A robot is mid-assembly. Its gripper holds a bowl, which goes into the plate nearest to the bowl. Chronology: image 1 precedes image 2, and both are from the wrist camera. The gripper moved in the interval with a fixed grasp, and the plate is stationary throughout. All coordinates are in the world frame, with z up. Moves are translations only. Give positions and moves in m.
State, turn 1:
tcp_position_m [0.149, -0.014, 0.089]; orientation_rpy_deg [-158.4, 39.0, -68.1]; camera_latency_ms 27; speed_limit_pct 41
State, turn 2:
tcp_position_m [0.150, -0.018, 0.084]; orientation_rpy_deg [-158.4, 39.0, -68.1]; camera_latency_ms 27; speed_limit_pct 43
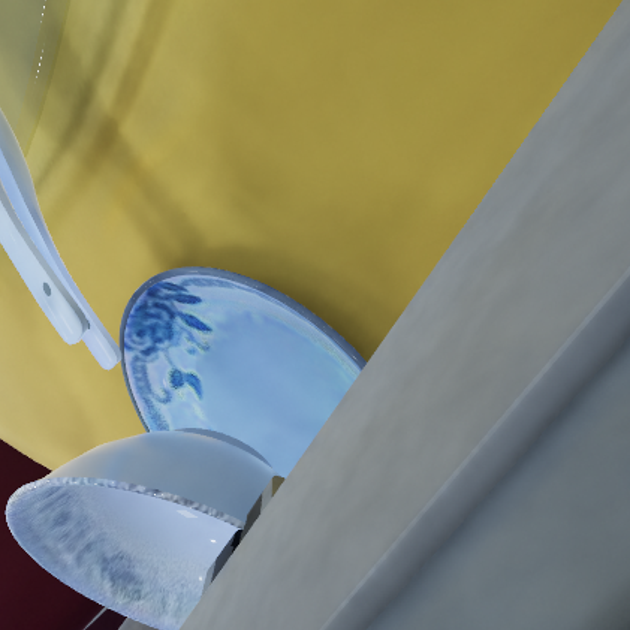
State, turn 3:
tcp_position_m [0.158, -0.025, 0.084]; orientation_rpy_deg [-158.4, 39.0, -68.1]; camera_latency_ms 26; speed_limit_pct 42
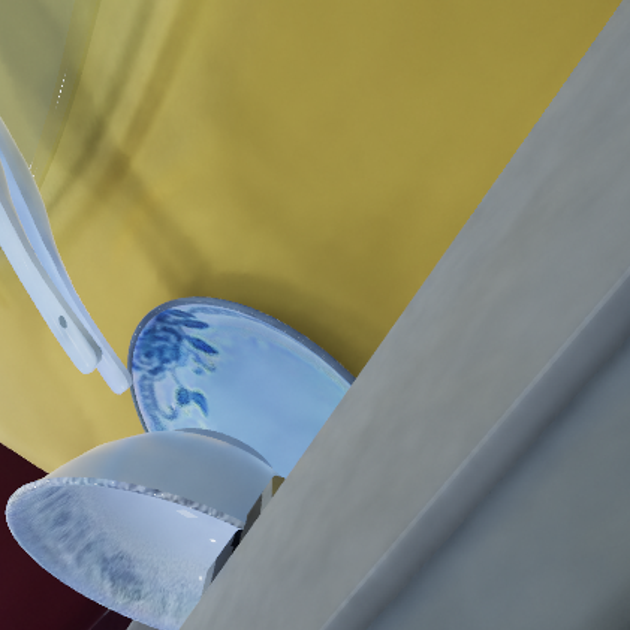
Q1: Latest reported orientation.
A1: [-158.4, 39.0, -68.1]

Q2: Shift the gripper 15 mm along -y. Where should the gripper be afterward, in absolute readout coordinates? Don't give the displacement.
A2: [0.158, -0.040, 0.084]
